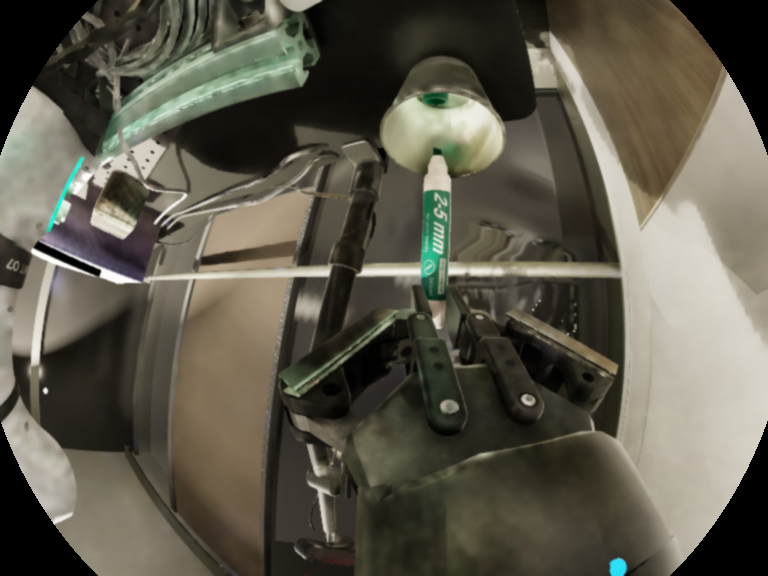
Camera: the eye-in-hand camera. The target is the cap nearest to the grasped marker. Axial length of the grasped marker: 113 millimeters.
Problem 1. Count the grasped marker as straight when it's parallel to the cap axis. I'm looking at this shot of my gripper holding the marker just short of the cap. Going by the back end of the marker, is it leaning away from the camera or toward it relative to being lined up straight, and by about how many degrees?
Toward the camera, 13°
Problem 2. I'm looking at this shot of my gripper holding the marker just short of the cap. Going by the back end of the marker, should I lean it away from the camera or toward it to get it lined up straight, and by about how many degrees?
Away from the camera, 13°
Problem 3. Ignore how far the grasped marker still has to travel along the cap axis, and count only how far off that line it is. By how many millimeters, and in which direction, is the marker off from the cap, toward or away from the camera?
7 mm away from the camera
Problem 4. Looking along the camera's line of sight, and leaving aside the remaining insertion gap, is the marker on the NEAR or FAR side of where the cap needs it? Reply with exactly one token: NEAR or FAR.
FAR
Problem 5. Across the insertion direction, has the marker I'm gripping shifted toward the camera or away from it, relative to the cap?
It has shifted away from the camera.
